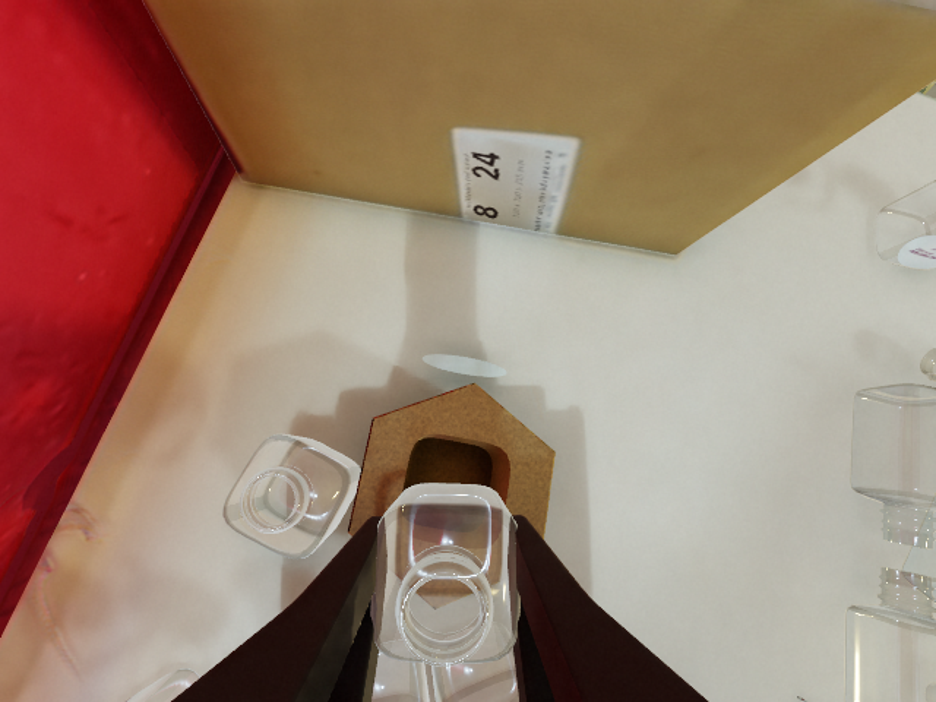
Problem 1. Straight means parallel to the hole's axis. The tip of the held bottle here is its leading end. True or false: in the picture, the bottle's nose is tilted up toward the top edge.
True
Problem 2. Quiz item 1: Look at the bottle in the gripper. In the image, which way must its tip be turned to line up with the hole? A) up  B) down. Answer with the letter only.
B
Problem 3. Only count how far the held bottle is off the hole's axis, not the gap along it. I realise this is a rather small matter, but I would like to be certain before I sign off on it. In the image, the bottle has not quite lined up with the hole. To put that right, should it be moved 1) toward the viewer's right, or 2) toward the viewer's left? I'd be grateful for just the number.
1
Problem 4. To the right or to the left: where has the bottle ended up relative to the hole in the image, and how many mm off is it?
To the left, 2.1 mm
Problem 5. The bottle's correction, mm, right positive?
2.1 mm
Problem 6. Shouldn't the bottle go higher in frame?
Yes
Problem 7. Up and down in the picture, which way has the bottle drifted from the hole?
Down
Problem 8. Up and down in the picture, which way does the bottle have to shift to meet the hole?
Up
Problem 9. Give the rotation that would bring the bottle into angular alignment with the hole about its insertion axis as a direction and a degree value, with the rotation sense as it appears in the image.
clockwise 9 deg
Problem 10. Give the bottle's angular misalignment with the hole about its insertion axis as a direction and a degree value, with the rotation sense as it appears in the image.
anticlockwise 9 deg
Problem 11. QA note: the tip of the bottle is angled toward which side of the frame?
Right
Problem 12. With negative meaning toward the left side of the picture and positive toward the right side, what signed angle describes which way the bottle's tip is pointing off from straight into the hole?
+6°
